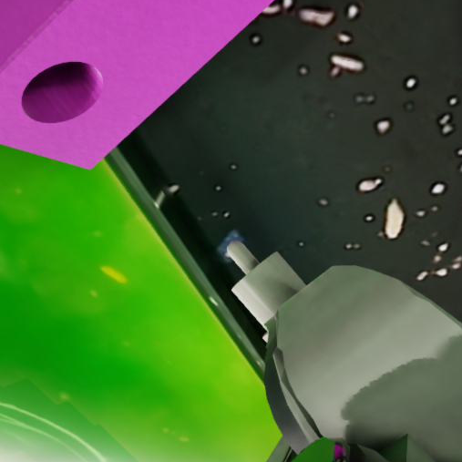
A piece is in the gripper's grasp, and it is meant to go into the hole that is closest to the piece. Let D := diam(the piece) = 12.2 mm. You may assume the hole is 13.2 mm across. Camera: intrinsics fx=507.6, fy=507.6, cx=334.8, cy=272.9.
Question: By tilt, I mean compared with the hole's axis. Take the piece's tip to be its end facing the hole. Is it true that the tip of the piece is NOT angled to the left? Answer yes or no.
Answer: no

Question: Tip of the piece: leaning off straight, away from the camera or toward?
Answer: Toward

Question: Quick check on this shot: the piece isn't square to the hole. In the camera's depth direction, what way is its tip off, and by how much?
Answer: Toward the camera, 8°

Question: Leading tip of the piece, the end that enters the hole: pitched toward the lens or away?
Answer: Toward the lens

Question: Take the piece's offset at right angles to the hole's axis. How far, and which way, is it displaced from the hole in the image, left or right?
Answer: 7.3 mm right

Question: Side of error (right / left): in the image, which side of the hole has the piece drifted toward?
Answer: Right

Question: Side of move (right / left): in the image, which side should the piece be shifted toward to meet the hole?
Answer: Left

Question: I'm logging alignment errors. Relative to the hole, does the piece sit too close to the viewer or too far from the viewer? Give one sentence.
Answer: It sits too far from the viewer.

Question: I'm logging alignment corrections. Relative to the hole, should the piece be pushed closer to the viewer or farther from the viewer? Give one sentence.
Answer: It should be pushed closer to the viewer.

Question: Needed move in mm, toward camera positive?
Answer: 4.2 mm
